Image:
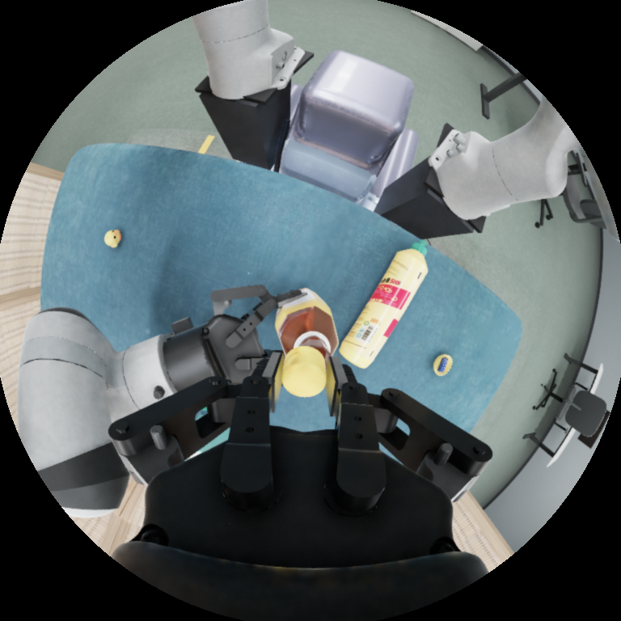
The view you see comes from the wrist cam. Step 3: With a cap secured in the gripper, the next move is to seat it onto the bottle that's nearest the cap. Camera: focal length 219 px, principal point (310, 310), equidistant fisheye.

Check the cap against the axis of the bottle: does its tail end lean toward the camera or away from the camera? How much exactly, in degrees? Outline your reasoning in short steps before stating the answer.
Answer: If it were straight, the cap would be seen about 26° from end-on
It's seen about 36° from end-on
Its tail end leans 36 - 26 = 10° away from the camera, so its leading end points toward the camera
Final answer: away, 10°
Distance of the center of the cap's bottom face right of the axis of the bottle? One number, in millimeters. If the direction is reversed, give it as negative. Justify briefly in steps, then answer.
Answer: Leading end at (305, 363), bottle at (315, 360)
Gap along the axis ≈ 3.9 mm
Pushed straight on, it lands at (305, 361)
Its miss has a component of 10.0 px left
Scale that way ≈ 1.4 px/mm
Offset = 10.0 / 1.4 = 7.1 mm
Final answer: -7.1
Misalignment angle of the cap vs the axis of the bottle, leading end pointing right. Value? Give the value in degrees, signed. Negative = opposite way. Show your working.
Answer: Leading end at (305, 363)
10 mm back along its center line: (305, 372)
If it were straight, that would be at (306, 370)
The difference has a component of 1.8 px left
At about 1.52 px/mm, that's 1.8 / 1.52 = 1.2 mm
Its tail end leans asin(1.2 / 10) = 7° that way, so its leading end points right
Final answer: 7
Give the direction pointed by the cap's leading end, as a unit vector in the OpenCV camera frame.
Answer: [0.00, -0.38, 0.92]
